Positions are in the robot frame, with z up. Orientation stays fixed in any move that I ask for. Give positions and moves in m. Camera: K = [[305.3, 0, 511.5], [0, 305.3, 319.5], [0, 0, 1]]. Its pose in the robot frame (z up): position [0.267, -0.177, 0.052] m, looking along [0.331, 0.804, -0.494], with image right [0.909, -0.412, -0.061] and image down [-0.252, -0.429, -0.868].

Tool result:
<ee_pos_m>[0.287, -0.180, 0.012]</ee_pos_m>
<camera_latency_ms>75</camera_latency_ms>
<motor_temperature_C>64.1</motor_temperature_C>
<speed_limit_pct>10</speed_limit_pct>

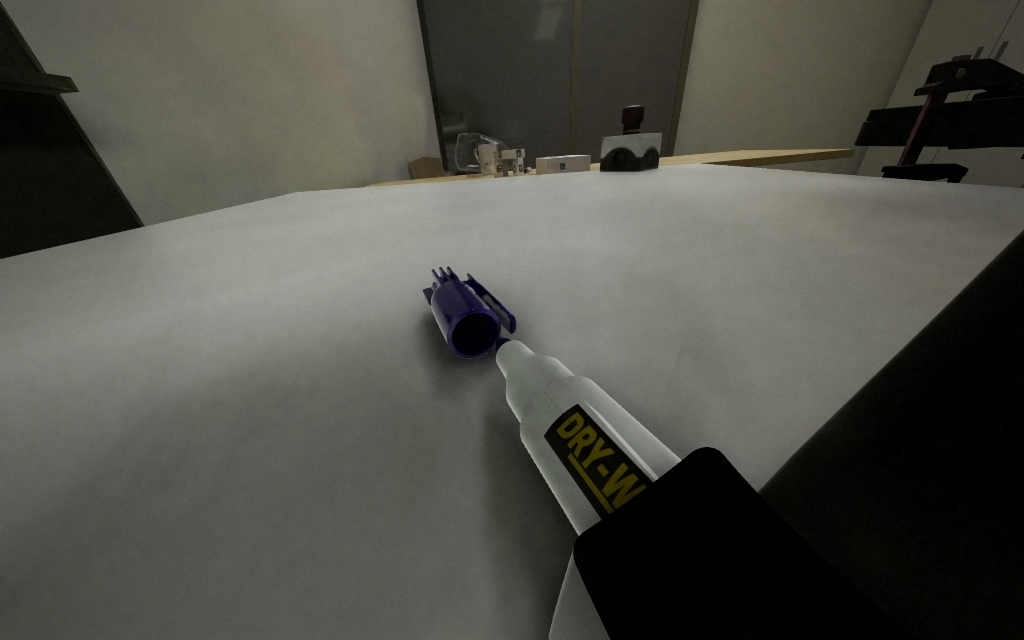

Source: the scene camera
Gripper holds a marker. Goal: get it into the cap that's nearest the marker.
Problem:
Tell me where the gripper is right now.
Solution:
[0.287, -0.180, 0.012]

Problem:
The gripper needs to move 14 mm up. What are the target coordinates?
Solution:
[0.287, -0.180, 0.026]

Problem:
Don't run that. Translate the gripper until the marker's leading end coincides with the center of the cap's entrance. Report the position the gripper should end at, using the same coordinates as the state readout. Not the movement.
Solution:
[0.284, -0.169, 0.008]
